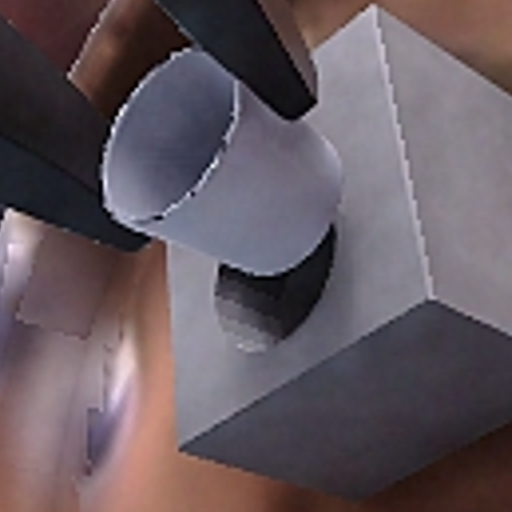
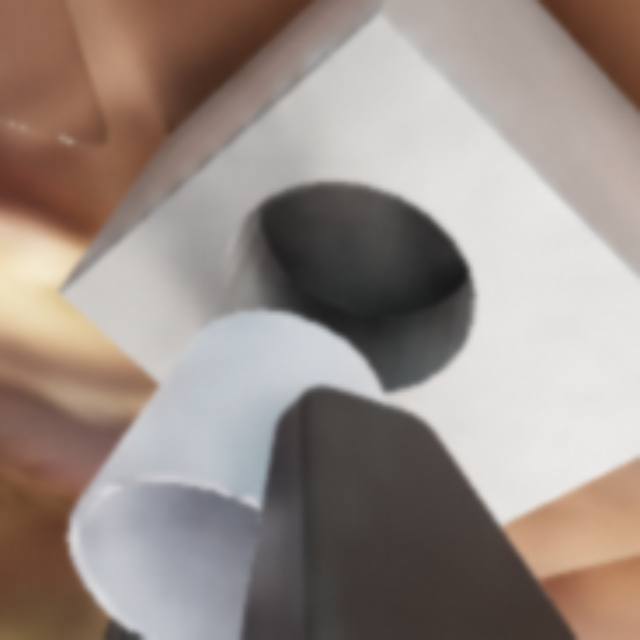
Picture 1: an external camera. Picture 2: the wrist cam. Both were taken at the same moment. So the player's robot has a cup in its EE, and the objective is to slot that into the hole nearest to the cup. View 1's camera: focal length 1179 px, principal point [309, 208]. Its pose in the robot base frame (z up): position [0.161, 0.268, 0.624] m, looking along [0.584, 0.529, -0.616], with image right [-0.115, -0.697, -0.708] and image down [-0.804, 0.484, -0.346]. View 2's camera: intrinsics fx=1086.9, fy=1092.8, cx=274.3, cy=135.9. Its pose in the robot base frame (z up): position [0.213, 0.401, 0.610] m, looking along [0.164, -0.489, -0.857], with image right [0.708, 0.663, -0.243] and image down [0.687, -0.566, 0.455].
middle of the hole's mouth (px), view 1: [272, 264]
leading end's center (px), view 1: [286, 205]
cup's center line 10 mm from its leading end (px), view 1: [228, 170]
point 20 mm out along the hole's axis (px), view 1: [145, 208]
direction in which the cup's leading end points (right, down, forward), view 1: [0.65, 0.40, 0.65]
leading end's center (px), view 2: [283, 390]
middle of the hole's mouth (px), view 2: [346, 293]
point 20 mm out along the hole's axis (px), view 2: [293, 458]
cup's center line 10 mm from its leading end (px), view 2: [248, 481]
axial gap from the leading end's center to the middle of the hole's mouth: 5.2 mm
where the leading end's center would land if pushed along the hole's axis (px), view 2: [297, 352]
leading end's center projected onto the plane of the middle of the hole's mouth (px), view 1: [317, 220]
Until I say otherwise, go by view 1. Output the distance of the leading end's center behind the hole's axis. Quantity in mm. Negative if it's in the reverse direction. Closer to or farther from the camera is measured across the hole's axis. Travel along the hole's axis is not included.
-4.4
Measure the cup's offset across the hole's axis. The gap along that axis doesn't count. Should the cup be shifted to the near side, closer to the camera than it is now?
No
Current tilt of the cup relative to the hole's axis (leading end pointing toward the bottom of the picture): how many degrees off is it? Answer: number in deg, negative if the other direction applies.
4
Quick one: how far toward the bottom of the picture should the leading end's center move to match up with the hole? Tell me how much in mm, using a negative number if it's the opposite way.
7.2
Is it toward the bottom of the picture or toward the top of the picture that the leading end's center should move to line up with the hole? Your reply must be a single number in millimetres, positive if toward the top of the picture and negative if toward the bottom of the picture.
-7.2
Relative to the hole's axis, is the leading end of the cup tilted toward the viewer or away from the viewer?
away
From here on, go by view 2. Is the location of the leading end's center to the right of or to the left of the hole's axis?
left
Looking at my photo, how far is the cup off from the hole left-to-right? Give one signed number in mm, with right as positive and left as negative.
-2.4 mm
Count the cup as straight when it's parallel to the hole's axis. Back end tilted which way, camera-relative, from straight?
Away from the camera.
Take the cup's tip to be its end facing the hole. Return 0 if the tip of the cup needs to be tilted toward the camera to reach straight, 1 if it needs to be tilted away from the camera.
1
